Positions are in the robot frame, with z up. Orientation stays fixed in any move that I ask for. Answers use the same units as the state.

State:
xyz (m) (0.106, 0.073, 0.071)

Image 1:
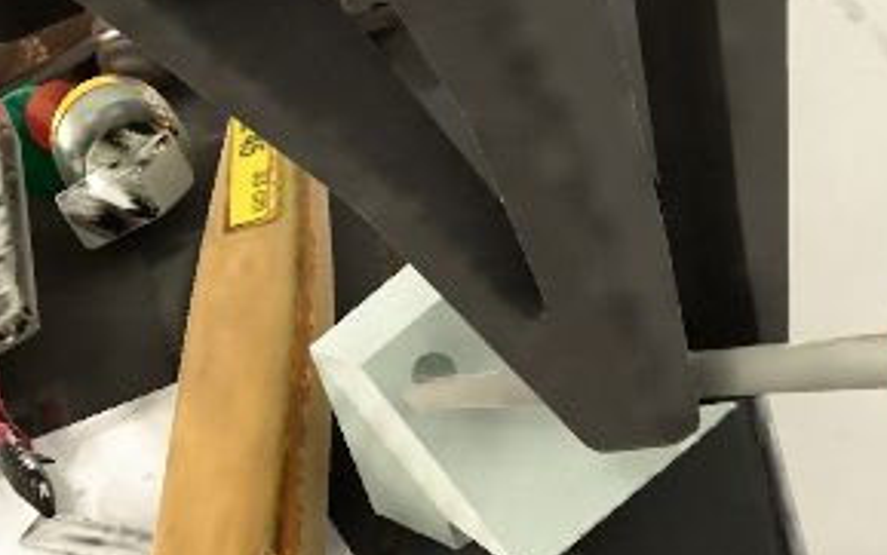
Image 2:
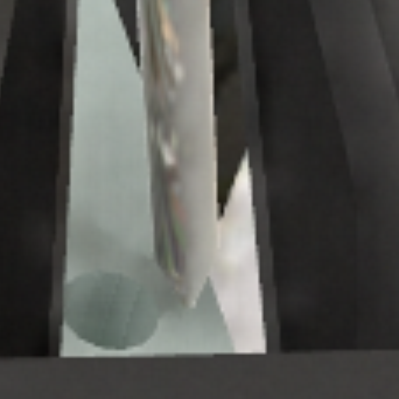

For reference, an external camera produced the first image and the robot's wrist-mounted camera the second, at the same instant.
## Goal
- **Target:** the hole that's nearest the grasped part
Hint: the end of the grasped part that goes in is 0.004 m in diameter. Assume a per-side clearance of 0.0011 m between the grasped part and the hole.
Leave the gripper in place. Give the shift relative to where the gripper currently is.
(0.000, 0.000, 0.000)
